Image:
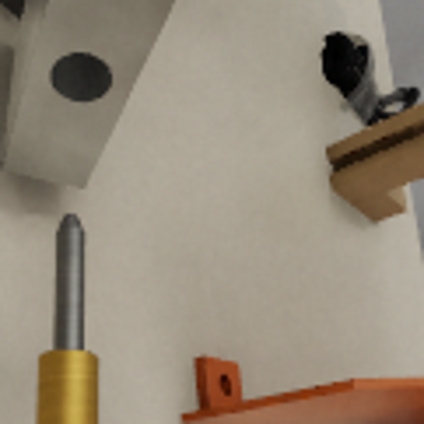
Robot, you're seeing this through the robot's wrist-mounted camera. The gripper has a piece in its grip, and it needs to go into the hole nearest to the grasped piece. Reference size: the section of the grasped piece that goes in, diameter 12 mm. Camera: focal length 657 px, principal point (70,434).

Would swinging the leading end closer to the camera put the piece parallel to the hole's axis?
no
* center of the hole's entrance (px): (81,78)
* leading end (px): (70,216)
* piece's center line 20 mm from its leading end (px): (69,311)
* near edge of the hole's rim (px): (83,52)
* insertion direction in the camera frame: [0.07, -0.96, 0.27]
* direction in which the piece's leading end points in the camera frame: [0.02, -0.99, 0.16]
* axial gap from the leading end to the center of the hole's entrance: 34.1 mm
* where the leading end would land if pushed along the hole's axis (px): (81,78)
